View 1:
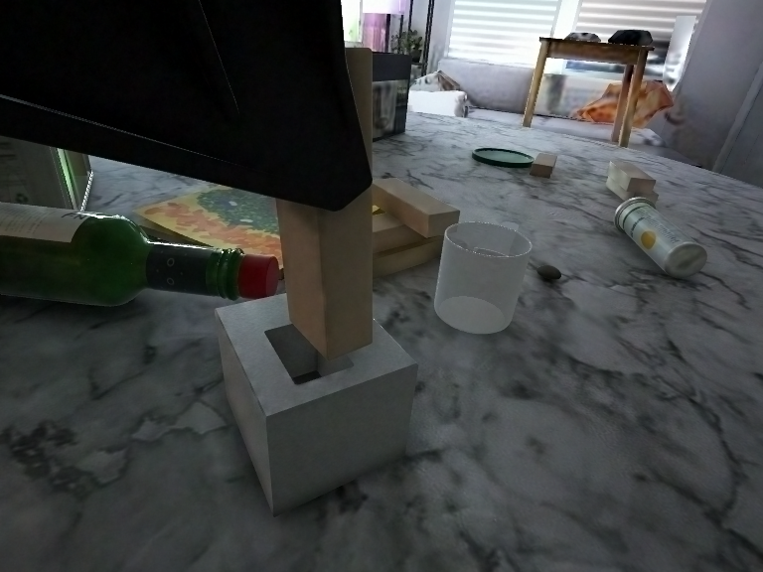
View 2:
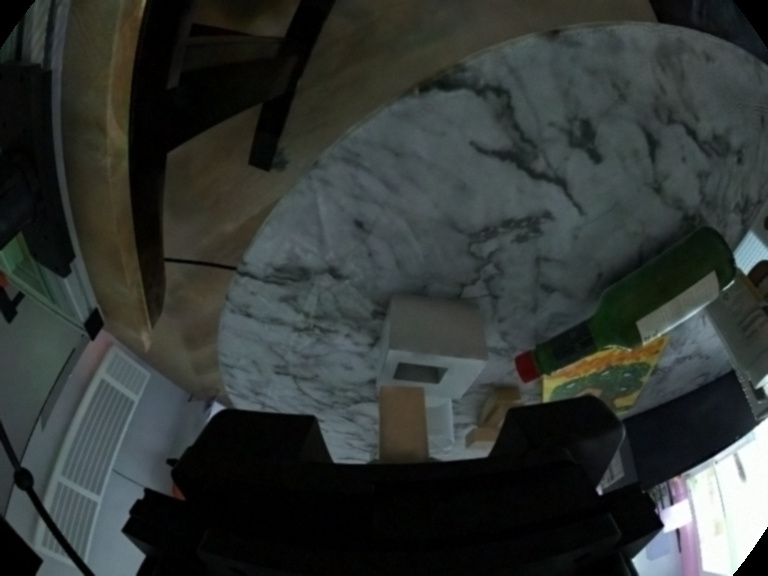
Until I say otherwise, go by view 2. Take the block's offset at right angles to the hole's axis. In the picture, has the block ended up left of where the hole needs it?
Yes
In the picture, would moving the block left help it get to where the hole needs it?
No
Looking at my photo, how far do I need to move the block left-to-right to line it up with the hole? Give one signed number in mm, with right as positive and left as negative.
+11 mm
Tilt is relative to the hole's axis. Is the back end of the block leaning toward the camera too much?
Yes
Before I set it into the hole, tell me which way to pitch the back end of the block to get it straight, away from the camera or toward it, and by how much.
Away from the camera by 2.3°
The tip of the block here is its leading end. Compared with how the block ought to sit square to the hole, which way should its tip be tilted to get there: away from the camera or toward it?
Toward it
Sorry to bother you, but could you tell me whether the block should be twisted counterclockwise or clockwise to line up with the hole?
Clockwise
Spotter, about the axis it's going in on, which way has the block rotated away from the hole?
Counterclockwise
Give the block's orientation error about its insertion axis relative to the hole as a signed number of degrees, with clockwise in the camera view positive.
-4.5°
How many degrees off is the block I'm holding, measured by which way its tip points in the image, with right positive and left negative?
-3.1°
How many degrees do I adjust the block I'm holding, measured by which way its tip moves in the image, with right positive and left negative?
3.1°
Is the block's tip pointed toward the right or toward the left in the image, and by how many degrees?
Toward the left, 3.1°
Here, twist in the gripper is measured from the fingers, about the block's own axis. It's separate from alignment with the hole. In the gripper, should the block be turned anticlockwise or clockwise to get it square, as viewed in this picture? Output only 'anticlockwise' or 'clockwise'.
anticlockwise
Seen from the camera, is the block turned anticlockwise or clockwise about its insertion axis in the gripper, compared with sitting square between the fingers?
Clockwise
